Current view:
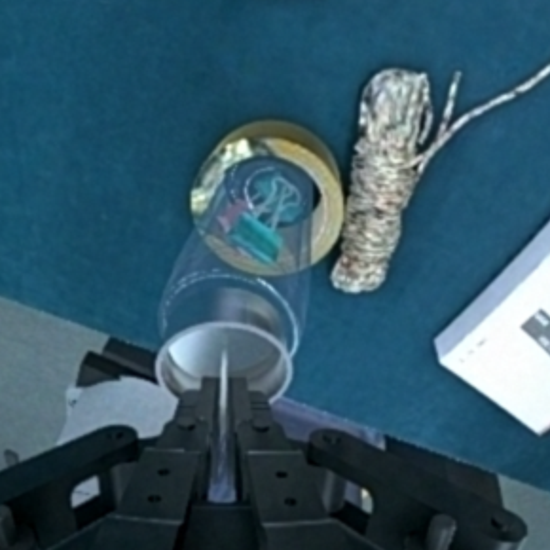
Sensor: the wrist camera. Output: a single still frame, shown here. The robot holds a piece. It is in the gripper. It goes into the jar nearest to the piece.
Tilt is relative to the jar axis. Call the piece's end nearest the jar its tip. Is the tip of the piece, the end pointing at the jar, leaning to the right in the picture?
No

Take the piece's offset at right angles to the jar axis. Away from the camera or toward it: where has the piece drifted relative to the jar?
Toward it

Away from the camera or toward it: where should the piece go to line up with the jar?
Away from it
